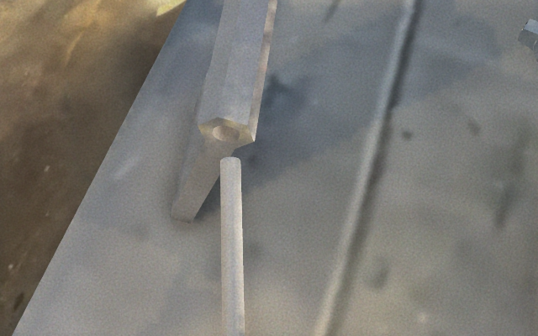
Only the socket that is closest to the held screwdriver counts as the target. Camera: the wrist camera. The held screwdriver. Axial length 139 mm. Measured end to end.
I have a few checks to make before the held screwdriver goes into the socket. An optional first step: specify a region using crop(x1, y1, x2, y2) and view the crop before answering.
crop(90, 70, 350, 330)
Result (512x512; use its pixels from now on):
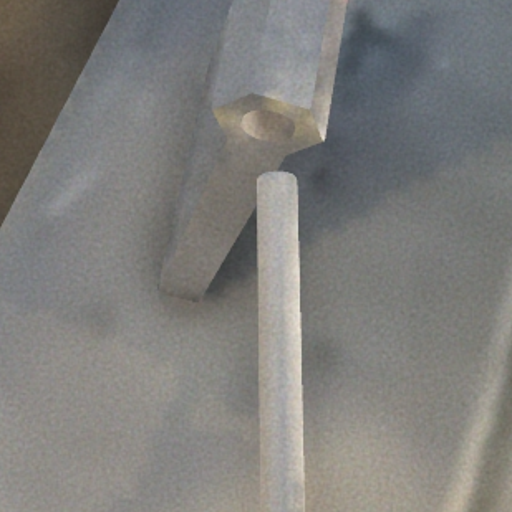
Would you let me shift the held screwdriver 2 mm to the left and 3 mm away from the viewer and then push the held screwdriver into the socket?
No. Swing the held screwdriver's back end 10.9 deg to the left and 7.6 deg toward the viewer, pivoting on its leading end. Then make that move, and slide it straight in.
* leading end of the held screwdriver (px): (276, 176)
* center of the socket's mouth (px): (268, 126)
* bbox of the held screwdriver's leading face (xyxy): [256, 169, 296, 183]
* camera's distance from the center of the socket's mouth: 13.2 cm
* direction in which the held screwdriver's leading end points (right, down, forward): [-0.04, -0.94, 0.34]
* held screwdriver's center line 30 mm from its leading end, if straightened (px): (227, 442)
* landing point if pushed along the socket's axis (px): (287, 117)
